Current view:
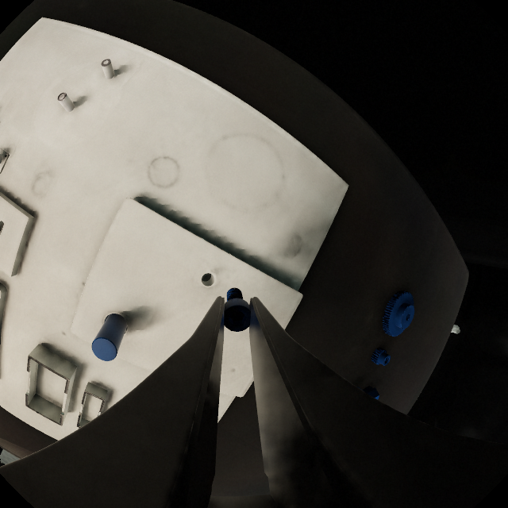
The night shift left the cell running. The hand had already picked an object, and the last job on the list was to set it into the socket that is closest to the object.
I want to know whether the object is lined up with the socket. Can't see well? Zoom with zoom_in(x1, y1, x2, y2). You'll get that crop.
zoom_in(170, 260, 270, 360)
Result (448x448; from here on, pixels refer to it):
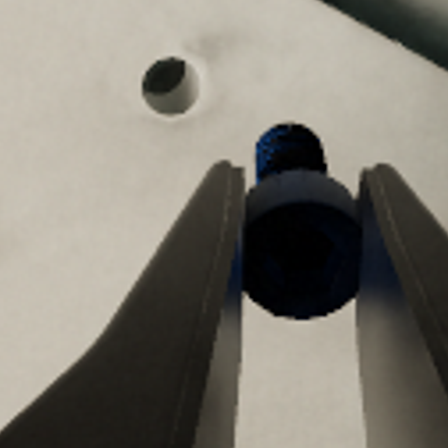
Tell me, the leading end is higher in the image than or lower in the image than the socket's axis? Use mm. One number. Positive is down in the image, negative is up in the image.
-1.2
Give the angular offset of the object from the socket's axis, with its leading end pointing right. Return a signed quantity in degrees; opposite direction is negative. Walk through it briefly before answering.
Leading end at (288, 152)
20 mm back along its center line: (298, 226)
If it were straight, that would be at (343, 209)
The difference has a component of 43.7 px left
At about 9.94 px/mm, that's 43.7 / 9.94 = 4.4 mm
Its rear end leans asin(4.4 / 20) = 13° that way, so its leading end points right
Answer: 13
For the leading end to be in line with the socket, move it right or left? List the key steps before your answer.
Leading end at (288, 152), socket at (171, 86)
Gap along the axis ≈ 41.3 mm
Pushed straight in, it lands at (217, 76)
Its miss has a component of 45.8 px right
Scale that way ≈ 6.48 px/mm
Offset = 45.8 / 6.48 = 7.1 mm
Answer: Left
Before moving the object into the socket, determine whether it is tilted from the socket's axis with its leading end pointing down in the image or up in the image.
Up
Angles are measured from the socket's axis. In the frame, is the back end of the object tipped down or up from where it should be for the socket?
down
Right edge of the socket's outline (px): (200, 84)
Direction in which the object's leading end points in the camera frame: [-0.13, -0.19, 0.97]
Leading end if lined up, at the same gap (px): (228, 167)
